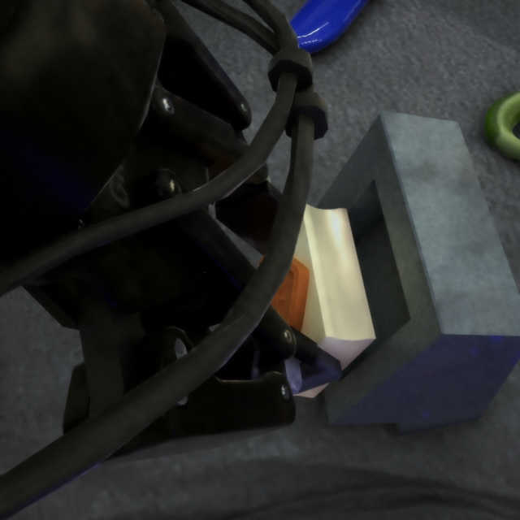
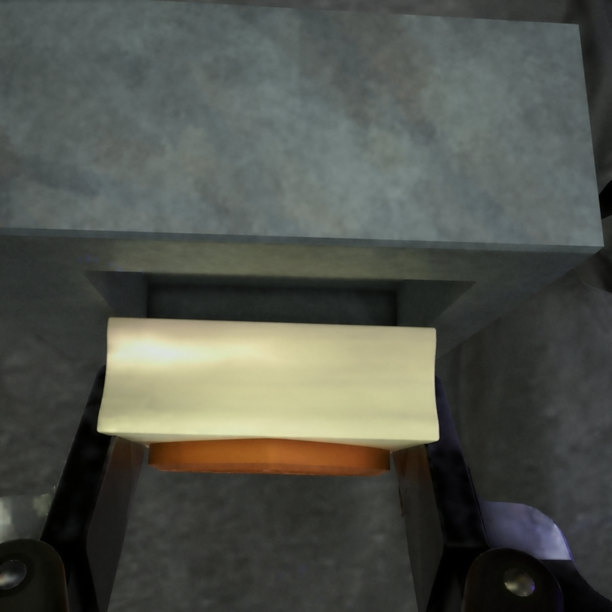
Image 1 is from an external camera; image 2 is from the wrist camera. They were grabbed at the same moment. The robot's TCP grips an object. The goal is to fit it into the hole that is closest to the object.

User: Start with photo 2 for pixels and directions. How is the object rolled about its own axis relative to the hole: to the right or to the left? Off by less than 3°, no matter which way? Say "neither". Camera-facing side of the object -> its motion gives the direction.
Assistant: neither
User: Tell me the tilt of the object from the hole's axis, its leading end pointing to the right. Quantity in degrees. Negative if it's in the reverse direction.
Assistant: 1
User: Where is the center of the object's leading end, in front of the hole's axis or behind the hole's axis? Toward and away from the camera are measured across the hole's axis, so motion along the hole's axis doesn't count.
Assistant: Behind
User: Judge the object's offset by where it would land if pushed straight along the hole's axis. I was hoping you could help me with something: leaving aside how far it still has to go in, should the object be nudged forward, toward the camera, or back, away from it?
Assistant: forward
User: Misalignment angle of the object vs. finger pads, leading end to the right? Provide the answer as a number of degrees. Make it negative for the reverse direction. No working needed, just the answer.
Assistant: 0
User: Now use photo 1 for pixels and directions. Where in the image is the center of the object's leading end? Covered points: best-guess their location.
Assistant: (330,305)
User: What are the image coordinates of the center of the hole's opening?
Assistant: (355,284)
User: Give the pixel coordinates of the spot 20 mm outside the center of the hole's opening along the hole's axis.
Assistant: (302,281)
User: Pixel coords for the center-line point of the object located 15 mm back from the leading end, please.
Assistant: (292,303)
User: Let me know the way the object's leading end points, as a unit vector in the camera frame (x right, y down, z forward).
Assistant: [0.94, 0.08, 0.34]
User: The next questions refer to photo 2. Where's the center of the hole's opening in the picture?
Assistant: (276,321)
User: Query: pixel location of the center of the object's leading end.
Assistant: (273,352)
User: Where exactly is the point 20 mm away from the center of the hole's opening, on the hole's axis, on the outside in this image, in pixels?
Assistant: (274,441)
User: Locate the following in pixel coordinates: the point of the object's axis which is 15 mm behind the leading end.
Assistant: (270,431)
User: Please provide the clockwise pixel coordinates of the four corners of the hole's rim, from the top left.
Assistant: (80,270), (477,281), (397,352), (144,347)
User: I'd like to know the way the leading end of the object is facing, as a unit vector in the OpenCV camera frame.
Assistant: [0.02, -0.96, 0.26]
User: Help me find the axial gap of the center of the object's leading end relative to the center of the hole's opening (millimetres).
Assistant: 2
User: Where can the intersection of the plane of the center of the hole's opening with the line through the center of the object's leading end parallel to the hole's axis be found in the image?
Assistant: (273,341)
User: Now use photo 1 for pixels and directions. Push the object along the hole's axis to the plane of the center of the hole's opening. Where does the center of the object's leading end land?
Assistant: (335,305)
